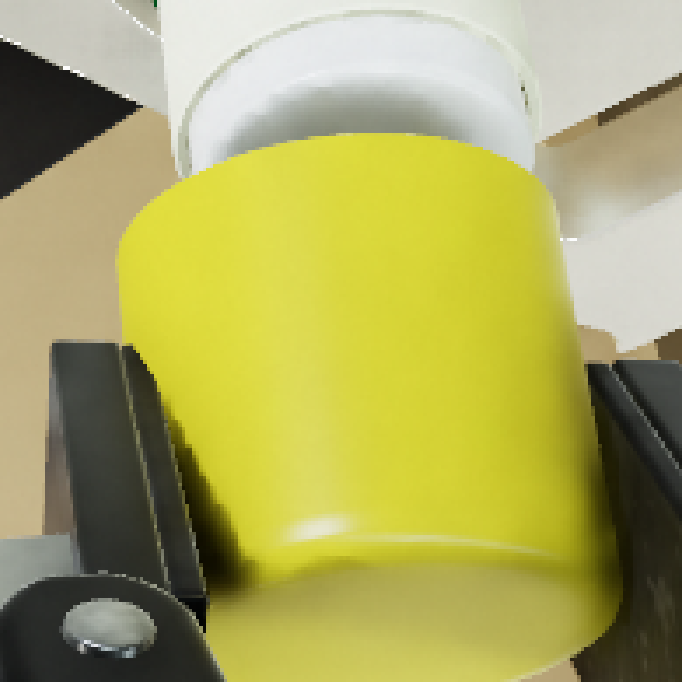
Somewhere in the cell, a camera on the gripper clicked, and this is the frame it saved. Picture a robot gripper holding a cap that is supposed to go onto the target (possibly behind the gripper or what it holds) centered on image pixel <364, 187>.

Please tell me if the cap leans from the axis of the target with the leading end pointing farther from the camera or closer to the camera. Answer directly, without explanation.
closer
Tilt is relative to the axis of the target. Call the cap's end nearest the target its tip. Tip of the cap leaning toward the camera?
Yes
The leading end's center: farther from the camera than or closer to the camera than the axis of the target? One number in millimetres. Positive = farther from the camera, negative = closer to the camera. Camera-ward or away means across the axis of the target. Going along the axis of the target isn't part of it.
0.2
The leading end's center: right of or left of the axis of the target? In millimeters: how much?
2.8 mm left
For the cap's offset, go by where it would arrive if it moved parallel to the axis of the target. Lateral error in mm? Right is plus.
-2.8 mm
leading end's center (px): (334,246)
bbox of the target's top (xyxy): [196, 71, 536, 292]
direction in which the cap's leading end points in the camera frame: [-0.02, -0.86, 0.51]
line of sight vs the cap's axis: 61 degrees
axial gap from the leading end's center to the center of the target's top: 4.9 mm
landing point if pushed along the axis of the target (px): (326,195)
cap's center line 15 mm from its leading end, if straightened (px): (359,416)
